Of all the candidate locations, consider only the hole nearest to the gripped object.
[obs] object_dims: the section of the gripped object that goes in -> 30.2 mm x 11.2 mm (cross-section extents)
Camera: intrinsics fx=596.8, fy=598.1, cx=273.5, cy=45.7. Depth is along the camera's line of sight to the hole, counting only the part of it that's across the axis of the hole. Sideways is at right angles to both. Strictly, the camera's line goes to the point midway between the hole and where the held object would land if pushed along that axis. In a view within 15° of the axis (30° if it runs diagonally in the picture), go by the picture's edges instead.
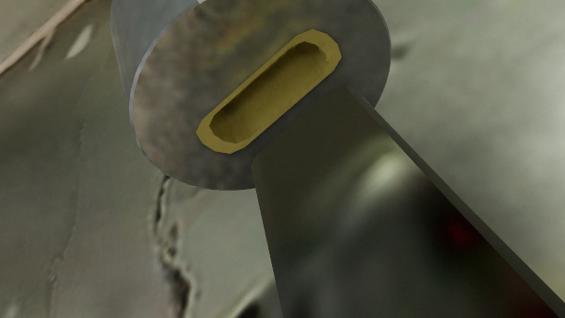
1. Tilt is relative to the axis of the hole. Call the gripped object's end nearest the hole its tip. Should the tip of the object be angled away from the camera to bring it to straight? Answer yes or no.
no
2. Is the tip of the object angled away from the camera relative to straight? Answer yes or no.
yes
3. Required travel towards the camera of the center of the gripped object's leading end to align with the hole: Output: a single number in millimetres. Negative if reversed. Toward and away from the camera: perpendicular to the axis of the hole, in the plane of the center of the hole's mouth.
-0.7
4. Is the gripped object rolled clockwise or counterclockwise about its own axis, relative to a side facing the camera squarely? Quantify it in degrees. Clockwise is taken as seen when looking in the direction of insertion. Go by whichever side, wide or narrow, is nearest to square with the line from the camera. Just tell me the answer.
counterclockwise, 18 degrees
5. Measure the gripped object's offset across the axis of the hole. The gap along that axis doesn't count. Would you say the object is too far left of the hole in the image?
No
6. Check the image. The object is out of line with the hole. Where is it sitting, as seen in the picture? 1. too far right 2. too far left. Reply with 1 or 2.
1
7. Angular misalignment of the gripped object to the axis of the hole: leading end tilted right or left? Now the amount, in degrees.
right, 1 degree
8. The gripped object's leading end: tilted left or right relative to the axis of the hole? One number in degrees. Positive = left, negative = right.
-1
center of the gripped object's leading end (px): x=307, y=135
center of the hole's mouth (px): x=269, y=94
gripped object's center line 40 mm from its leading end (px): x=389, y=291
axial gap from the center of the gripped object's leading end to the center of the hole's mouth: 17.0 mm
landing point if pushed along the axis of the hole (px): x=280, y=85
